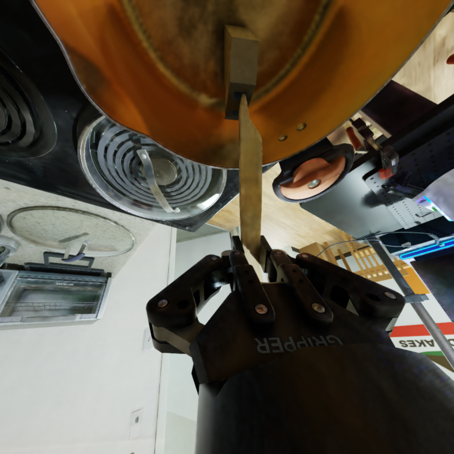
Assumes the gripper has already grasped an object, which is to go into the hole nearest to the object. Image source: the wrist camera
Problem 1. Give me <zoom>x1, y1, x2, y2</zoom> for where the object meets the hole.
<zoom>190, 60, 290, 160</zoom>
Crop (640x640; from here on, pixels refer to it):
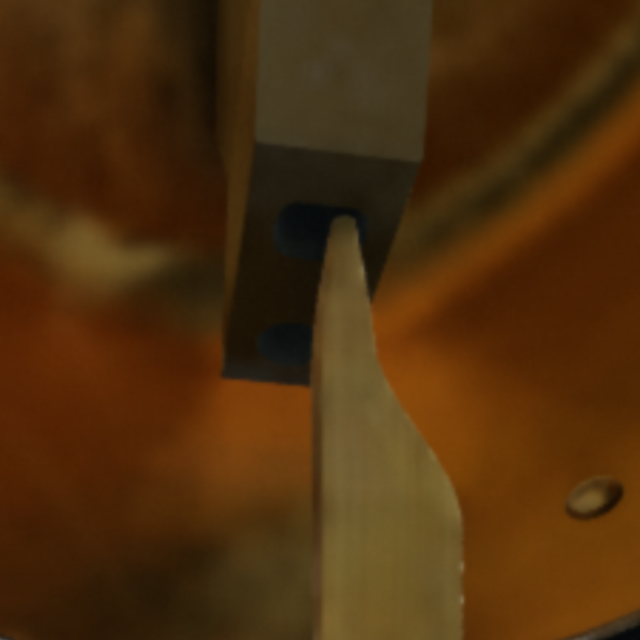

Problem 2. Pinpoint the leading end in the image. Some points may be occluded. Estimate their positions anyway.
(342, 225)

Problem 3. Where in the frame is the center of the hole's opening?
(320, 233)

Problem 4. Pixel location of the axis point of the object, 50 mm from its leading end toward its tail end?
(343, 562)

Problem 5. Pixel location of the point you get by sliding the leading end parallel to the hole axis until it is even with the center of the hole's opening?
(342, 215)

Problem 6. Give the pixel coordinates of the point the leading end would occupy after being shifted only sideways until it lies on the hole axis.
(319, 243)

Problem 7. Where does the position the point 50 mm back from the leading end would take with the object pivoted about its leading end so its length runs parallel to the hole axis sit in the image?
(324, 574)

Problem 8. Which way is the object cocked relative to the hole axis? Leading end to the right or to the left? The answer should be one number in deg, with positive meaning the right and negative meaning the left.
-3

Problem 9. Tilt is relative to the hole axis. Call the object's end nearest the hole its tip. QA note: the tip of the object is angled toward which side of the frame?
Left

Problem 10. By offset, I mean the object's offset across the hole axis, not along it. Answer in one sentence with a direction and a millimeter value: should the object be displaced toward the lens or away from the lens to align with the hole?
It should be displaced 4 mm away from the lens.

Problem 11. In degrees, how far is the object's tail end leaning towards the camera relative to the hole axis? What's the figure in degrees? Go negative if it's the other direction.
+5

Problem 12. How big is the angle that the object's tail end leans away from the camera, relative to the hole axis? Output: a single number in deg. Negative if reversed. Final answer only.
-5
